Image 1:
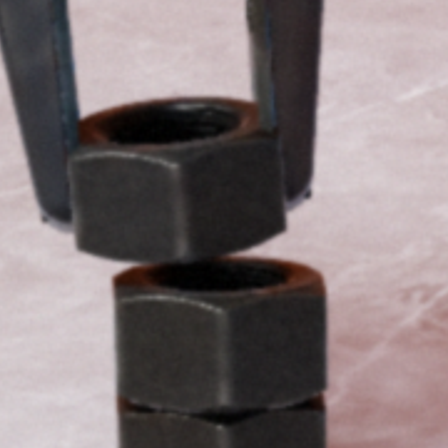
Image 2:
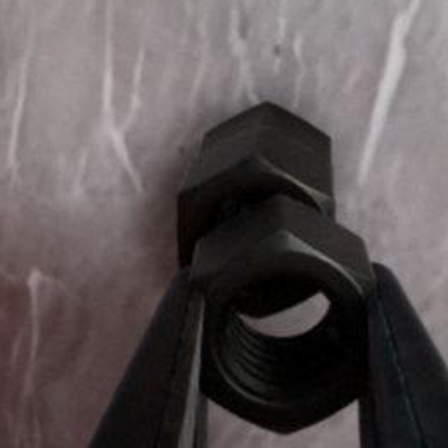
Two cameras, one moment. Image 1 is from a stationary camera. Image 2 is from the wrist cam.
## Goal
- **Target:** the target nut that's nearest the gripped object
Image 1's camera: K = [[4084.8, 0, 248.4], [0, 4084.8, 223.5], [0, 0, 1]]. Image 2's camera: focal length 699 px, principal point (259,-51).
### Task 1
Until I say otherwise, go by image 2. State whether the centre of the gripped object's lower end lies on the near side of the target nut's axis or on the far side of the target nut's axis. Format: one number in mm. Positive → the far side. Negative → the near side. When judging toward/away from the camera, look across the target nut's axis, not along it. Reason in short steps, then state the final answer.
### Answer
Image 2: leading end at (281,283), target nut at (254,242)
Image 1: leading end at (180,234), target nut at (218,275)
Let g be the gap along the axis, d the offset away from image 2's camera, and s the offset to the right in image 2
s ≈ 4.5 mm
In image 2 it looks 4.6 mm out along the axis: 0.53 g + 0.85 d - 0.03 s = 4.6
In image 1 it looks 4.7 mm out along the axis: 0.98 g + 0.2 d + 0.02 s = 4.7
Solving: g = 4.1 mm, d = 3.0 mm
=> +3.0
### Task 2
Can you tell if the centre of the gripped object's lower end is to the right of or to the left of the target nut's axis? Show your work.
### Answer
Leading end at (281,283), target nut at (254,242)
Gap along the axis ≈ 4.1 mm
Pushed straight on, it lands at (282,265)
Its miss has a component of 30.5 px right
Scale that way ≈ 6.8 px/mm
Offset = 30.5 / 6.8 = 4.5 mm
=> Right
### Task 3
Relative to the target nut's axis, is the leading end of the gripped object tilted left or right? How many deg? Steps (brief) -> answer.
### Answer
Leading end at (281,283)
10 mm back along its center line: (282,325)
If it were straight, that would be at (276,331)
The difference has a component of 4.9 px right
At about 7.88 px/mm, that's 4.9 / 7.88 = 0.6 mm
Its tail end leans asin(0.6 / 10) = 3° that way, so its leading end points left
=> 3° left
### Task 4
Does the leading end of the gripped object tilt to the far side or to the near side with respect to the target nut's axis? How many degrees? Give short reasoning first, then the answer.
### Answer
Leading end at (281,283)
10 mm back along its center line: (282,325)
If it were straight, that would be at (276,331)
The difference has a component of 7.2 px to the near side
At about 7.06 px/mm, that's 7.2 / 7.06 = 1.0 mm
Its tail end leans asin(1.0 / 10) = 6° that way, so its leading end points to the far side
=> 6° to the far side
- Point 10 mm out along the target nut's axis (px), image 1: (217,187)
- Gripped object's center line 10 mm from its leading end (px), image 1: (172,148)
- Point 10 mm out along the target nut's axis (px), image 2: (247,285)
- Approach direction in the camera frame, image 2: [0.09, -0.15, 0.98]
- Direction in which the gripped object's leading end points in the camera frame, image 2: [0.01, -0.06, 1.00]
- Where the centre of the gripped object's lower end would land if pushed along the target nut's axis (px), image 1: (180,270)
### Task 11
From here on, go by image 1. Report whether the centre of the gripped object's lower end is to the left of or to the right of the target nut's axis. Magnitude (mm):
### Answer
4.2 mm left
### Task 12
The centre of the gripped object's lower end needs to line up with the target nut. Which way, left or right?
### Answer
Right
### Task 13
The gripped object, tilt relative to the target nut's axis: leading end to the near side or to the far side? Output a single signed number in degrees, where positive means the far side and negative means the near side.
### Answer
+6
